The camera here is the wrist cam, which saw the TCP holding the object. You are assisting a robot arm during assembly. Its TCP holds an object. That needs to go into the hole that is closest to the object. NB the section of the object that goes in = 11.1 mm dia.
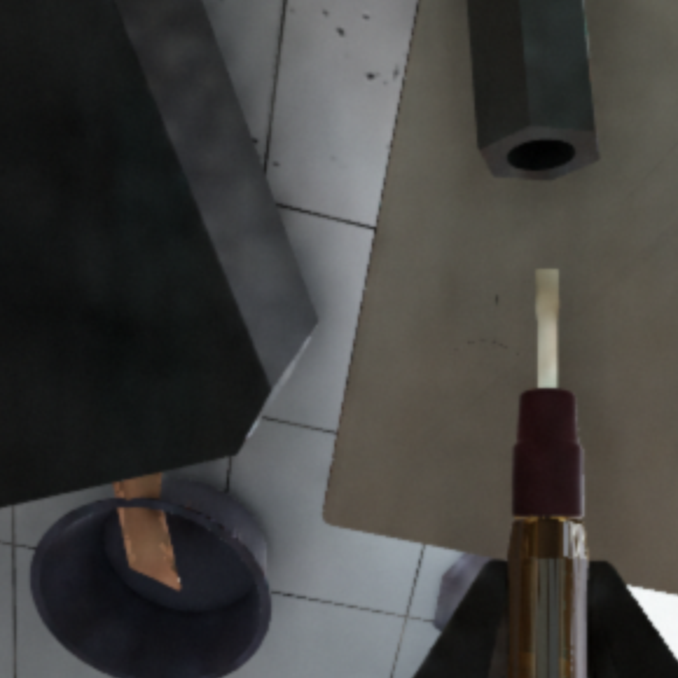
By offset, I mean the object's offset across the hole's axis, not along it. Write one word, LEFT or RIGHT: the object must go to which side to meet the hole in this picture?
RIGHT
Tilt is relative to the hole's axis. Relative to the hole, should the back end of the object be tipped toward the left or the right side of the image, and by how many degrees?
Toward the right side, 5 degrees
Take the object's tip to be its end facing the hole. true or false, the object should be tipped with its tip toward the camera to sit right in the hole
true
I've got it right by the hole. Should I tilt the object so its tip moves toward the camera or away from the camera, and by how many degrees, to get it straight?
Tip toward the camera, 8°
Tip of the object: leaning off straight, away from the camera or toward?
Away
